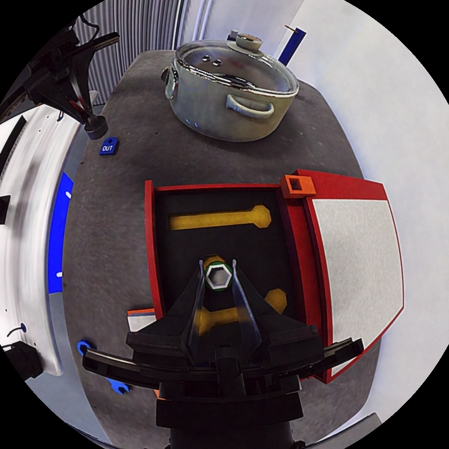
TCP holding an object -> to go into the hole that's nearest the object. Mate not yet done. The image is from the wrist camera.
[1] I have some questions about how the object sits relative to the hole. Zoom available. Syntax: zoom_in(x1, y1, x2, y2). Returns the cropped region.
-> zoom_in(160, 220, 260, 320)
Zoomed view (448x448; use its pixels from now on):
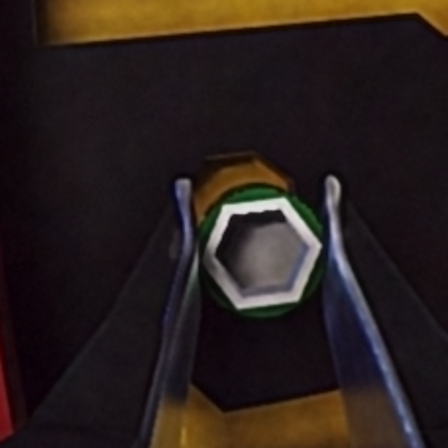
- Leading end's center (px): (255, 238)
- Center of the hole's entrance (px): (239, 213)
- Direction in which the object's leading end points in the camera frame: [-0.08, 0.17, 0.98]
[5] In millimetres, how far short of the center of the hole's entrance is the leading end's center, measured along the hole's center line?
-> Can't tell exactly from nearly end-on: probably 0 to 15 mm. A look from the side would help.
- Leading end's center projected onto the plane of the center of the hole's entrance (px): (249, 238)
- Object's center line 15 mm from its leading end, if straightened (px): (273, 239)
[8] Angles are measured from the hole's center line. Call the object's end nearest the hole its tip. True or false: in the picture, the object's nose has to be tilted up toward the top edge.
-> False
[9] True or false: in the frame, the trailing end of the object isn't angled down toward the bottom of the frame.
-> False
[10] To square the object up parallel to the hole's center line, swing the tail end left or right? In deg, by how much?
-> 9° right
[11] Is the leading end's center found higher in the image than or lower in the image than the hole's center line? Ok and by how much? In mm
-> 5.1 mm lower
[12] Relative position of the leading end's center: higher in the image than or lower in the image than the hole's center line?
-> Lower
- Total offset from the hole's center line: 5.5 mm
